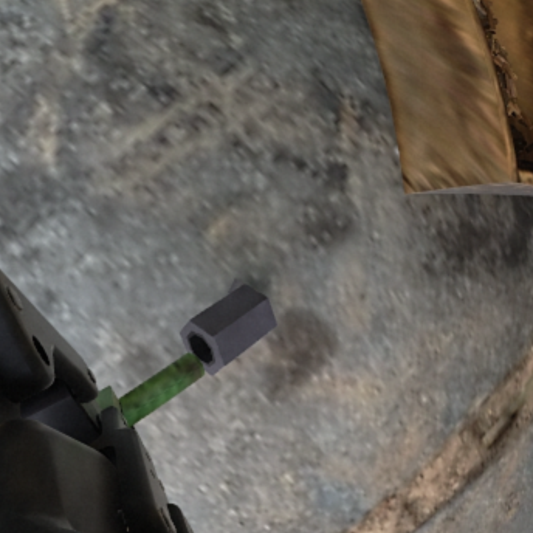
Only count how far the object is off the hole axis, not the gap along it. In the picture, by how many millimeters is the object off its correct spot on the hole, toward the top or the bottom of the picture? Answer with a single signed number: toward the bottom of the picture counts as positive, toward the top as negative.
+4.1 mm
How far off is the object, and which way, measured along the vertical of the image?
4.1 mm toward the bottom
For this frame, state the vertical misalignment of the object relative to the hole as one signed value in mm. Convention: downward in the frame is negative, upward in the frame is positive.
-4.1 mm
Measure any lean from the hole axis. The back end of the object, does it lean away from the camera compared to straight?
Yes
